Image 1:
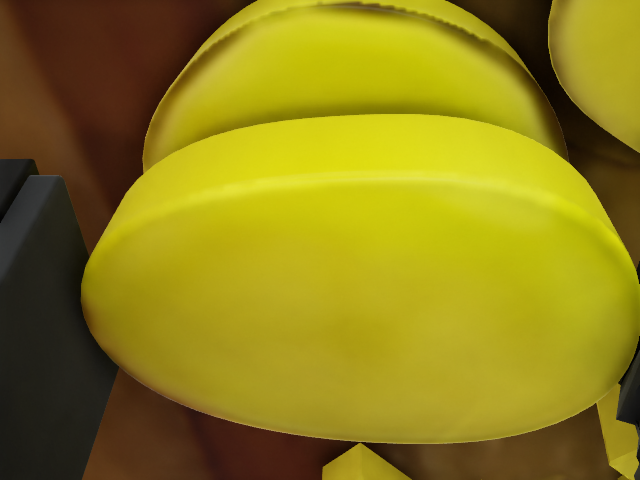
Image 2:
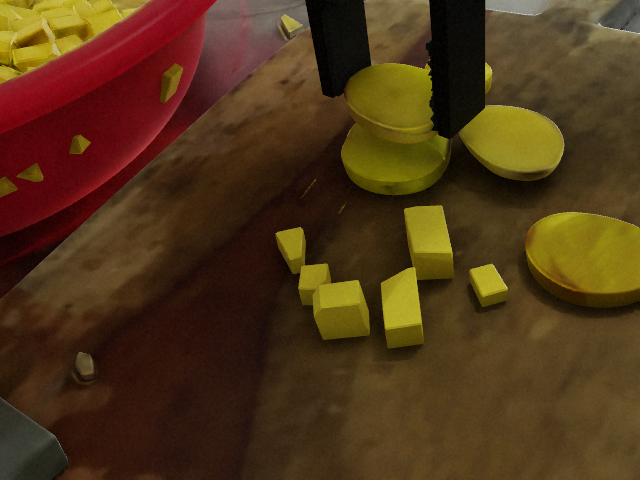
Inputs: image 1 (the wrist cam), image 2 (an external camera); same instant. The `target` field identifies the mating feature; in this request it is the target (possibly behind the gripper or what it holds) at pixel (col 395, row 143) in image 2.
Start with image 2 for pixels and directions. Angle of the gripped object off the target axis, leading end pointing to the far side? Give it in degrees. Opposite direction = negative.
+3.6

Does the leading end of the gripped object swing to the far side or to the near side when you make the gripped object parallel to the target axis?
near side
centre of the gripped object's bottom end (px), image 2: (399, 110)
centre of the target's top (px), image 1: (360, 208)
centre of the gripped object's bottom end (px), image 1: (360, 262)

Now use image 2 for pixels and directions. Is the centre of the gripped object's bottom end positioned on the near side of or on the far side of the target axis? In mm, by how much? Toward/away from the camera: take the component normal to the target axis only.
far side, 3.9 mm

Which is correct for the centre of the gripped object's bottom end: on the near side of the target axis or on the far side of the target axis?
far side

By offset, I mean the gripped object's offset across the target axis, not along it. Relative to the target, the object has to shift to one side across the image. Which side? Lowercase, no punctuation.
left

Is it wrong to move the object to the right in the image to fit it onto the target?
Yes
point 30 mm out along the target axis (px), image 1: (358, 391)
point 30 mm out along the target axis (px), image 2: (389, 91)
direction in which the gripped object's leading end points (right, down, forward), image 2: [0.19, 0.68, 0.71]
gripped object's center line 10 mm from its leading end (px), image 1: (360, 333)
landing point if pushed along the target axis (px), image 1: (362, 177)
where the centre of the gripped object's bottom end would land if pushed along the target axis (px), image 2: (402, 137)
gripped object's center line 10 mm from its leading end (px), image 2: (396, 94)
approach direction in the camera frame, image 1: [0.05, -0.66, 0.75]

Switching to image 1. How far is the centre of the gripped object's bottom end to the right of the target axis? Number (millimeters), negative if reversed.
+0.1

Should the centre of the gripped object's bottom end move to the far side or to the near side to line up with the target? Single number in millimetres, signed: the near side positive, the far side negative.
-5.2

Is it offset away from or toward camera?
Toward
